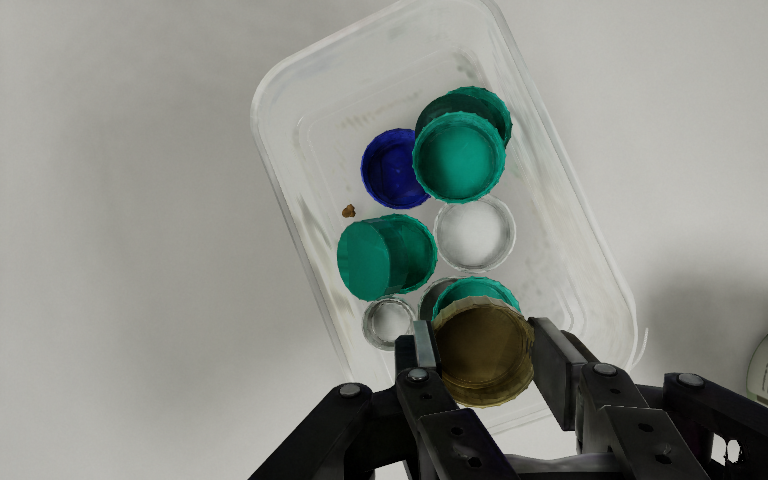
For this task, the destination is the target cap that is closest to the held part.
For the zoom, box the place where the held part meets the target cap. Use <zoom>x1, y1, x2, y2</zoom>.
<zoom>380, 230, 590, 440</zoom>
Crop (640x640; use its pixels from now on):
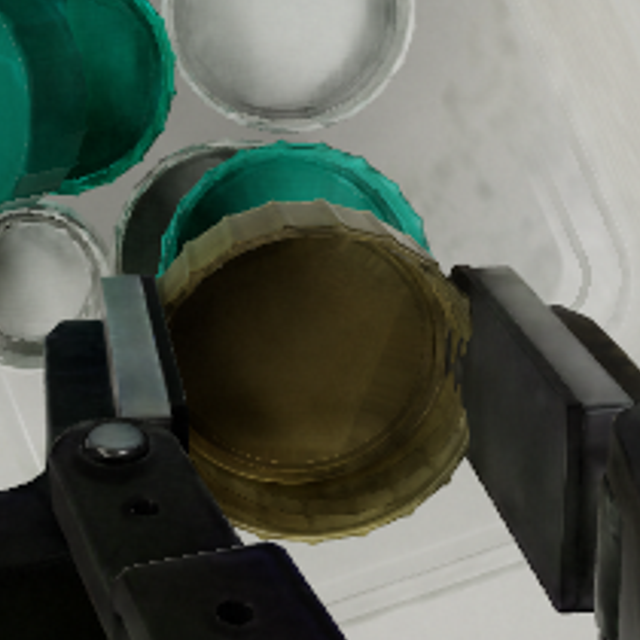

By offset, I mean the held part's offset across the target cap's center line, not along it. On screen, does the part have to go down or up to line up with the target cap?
Up

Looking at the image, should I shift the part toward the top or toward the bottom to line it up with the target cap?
Shift it toward the top of the image.

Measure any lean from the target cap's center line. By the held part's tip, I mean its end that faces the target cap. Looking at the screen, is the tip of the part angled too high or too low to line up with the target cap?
Too high

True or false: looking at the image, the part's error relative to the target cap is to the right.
False

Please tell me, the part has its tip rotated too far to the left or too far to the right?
Too far to the left.

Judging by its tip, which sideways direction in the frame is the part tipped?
Left
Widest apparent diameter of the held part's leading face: 320 px
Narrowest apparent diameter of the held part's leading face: 290 px
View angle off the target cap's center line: 9.5°
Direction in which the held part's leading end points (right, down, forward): [0.02, -0.21, 0.98]

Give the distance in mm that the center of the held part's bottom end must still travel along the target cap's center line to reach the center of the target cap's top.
Hard to tell from nearly end-on: probably 18 to 39 mm. A look from the side would settle it.
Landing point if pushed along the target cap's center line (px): (279, 301)
